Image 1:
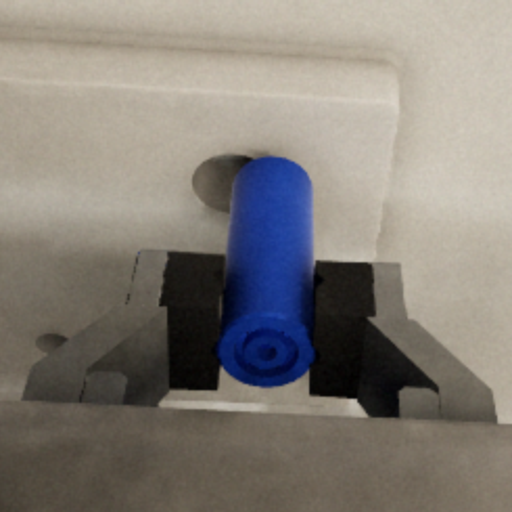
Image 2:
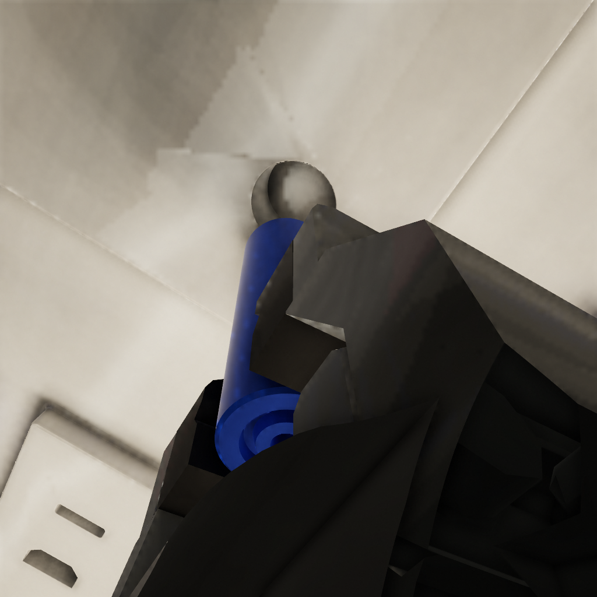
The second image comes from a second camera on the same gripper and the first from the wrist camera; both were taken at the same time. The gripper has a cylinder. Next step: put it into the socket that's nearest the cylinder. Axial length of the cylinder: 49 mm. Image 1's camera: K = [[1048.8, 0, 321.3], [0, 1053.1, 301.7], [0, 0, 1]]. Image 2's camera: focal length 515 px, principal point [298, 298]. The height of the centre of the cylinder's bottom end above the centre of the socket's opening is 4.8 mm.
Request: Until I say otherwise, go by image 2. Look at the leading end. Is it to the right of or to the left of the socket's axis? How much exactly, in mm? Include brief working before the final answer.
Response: Leading end at [285, 255], socket at [293, 204]
Gap along the axis ≈ 4.8 mm
Pushed straight in, it lands at [290, 248]
Its miss has a component of 2.9 px left
Scale that way ≈ 4.91 px/mm
Offset = 2.9 / 4.91 = 0.6 mm
=> left, 0.6 mm
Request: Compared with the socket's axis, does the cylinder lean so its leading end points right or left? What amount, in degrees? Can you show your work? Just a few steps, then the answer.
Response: Leading end at [285, 255]
30 mm back along its center line: [285, 345]
If it were straight, that would be at [243, 322]
The difference has a component of 40.1 px right
At about 6.79 px/mm, that's 40.1 / 6.79 = 5.9 mm
Its tail end leans asin(5.9 / 30) = 11° that way, so its leading end points left
=> left, 11°
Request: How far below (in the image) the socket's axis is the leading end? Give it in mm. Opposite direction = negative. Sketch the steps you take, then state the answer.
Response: Leading end at [285, 255], socket at [293, 204]
Gap along the axis ≈ 4.8 mm
Pushed straight in, it lands at [290, 248]
Its miss has a component of 43.4 px toward the bottom of the picture
Scale that way ≈ 4.85 px/mm
Offset = 43.4 / 4.85 = 8.9 mm
=> +8.9
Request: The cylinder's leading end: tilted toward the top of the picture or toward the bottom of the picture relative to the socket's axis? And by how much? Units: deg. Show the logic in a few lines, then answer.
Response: Leading end at [285, 255]
30 mm back along its center line: [285, 345]
If it were straight, that would be at [243, 322]
The difference has a component of 21.7 px toward the bottom of the picture
At about 6.18 px/mm, that's 21.7 / 6.18 = 3.5 mm
Its tail end leans asin(3.5 / 30) = 7° that way, so its leading end points toward the top of the picture
=> up, 7°
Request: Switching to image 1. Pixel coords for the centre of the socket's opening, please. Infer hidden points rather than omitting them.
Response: [233, 185]
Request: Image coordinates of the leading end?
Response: [272, 190]
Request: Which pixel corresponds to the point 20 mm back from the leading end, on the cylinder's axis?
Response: [270, 248]
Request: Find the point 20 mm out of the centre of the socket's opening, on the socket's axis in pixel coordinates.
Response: [227, 259]
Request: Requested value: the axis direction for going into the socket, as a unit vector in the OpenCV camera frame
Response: [0.00, -0.78, 0.63]
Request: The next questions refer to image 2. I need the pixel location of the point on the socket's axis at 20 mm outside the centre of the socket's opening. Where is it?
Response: [270, 233]
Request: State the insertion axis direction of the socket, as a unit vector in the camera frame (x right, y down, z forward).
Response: [0.18, -0.39, 0.90]
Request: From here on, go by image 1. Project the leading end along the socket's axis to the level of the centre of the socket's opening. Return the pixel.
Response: [273, 173]
